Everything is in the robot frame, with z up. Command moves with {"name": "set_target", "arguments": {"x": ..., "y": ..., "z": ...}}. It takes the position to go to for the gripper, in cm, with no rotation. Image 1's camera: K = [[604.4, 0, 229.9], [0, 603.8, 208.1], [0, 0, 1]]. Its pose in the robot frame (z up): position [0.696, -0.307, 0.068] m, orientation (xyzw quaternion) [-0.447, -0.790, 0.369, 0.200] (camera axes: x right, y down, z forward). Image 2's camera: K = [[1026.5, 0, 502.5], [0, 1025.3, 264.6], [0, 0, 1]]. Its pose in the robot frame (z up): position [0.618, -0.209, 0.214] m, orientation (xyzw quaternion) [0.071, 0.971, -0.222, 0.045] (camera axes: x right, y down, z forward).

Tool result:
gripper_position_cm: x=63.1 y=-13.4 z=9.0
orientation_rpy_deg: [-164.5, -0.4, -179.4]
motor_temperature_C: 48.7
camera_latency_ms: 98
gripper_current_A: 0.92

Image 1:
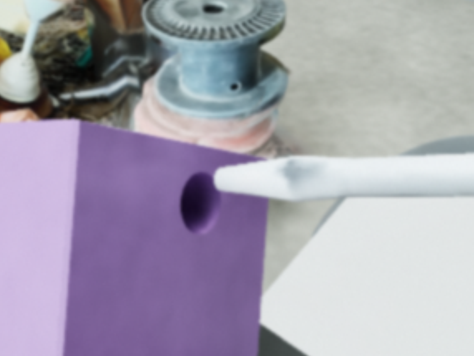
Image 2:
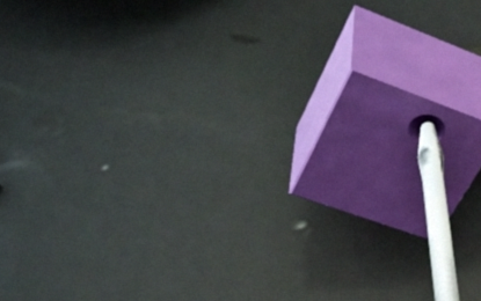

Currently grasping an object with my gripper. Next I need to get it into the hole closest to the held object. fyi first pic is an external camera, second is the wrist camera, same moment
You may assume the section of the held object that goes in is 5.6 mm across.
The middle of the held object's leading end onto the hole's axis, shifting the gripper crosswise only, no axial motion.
{"name": "set_target", "arguments": {"x": 63.2, "y": -13.3, "z": 8.7}}
